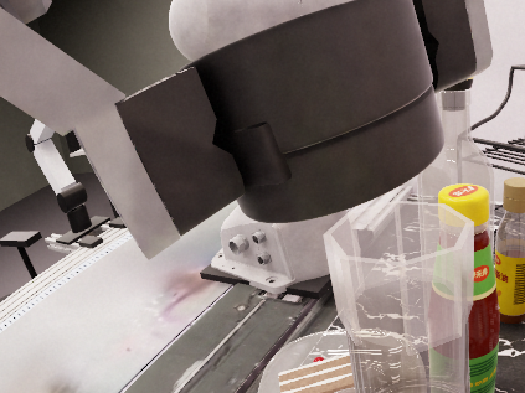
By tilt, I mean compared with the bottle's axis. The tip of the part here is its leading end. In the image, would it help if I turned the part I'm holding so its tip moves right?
No
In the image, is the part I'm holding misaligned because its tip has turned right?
Yes
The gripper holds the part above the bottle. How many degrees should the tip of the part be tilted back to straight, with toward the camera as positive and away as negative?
+5°
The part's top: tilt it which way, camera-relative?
Away from the camera.
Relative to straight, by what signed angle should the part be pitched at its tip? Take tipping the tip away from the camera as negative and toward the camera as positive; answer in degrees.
+5°
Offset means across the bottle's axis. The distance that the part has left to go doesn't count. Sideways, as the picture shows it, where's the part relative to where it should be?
Too far left
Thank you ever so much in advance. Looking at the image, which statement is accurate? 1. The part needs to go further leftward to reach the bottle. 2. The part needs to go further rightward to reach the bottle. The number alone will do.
2
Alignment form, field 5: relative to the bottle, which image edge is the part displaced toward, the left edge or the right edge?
Left edge
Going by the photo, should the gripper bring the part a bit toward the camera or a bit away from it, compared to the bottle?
A bit away from the camera, 10.2 mm.
